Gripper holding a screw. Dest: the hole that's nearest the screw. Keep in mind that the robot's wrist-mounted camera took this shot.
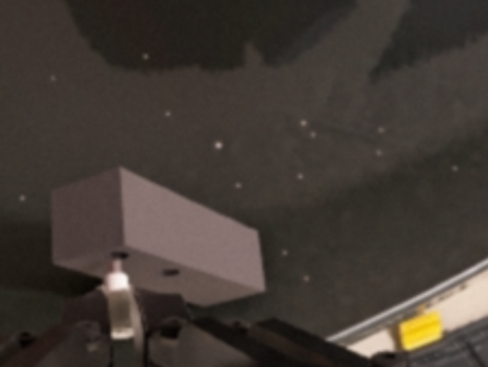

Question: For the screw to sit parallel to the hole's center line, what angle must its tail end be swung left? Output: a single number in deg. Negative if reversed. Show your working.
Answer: Leading end at [114, 261]
20 mm back along its center line: [118, 322]
If it were straight, that would be at [117, 324]
The difference has a component of 0.5 px right
At about 3.44 px/mm, that's 0.5 / 3.44 = 0.1 mm
Its tail end leans asin(0.1 / 20) = 0° that way
=> 0
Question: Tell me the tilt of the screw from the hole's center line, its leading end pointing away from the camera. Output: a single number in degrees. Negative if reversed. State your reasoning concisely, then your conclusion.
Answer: If it were straight, the screw would be seen about 73° from end-on
It's seen about 66° from end-on
Its tail end leans 73 - 66 = 7° toward the camera, so its leading end points away from the camera
=> 7
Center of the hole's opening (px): [115, 256]
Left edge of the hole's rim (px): [101, 257]
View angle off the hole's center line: 73°
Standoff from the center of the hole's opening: 1.5 mm
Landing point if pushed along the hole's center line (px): [114, 256]
